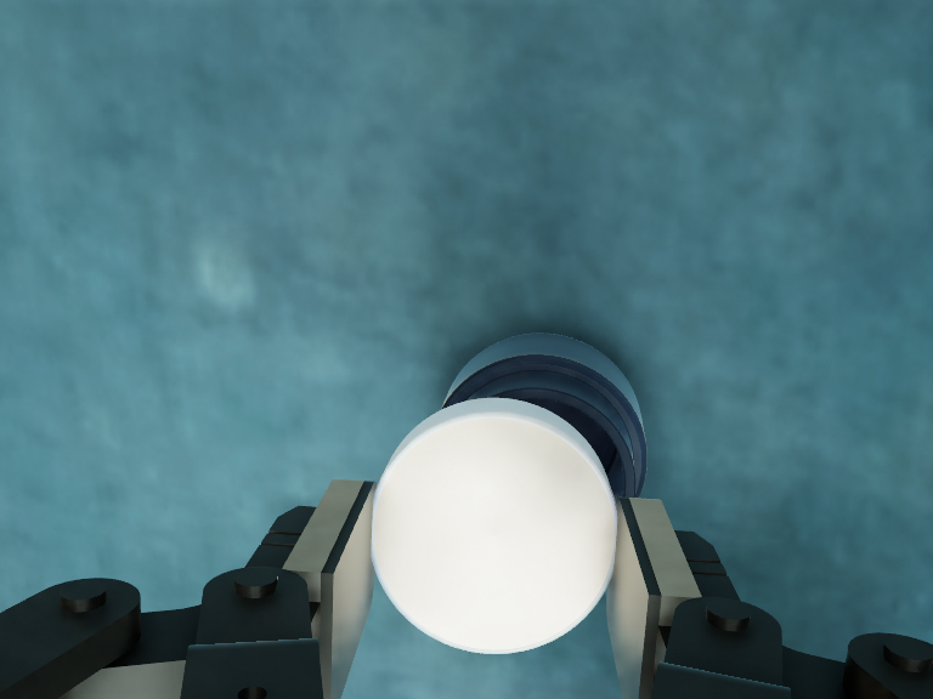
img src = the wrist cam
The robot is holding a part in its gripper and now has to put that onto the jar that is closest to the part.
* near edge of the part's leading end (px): [512, 398]
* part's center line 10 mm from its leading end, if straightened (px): [489, 538]
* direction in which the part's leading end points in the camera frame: [0.05, -0.14, 0.99]
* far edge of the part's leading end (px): [477, 622]
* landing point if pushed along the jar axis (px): [499, 488]
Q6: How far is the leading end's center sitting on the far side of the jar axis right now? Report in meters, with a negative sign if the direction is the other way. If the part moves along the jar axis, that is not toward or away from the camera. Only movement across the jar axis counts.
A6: 0.002
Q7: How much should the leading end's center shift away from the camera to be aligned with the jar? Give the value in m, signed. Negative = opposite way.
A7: -0.002
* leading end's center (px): [494, 512]
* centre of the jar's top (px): [534, 483]
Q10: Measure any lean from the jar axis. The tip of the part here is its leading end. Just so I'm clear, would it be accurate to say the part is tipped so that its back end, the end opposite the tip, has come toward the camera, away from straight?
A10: Yes
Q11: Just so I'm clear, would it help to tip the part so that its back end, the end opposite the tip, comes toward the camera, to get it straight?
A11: No
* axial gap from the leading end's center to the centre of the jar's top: 0.011 m
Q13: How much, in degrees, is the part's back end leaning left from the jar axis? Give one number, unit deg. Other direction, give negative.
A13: -3
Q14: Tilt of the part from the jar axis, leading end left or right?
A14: left
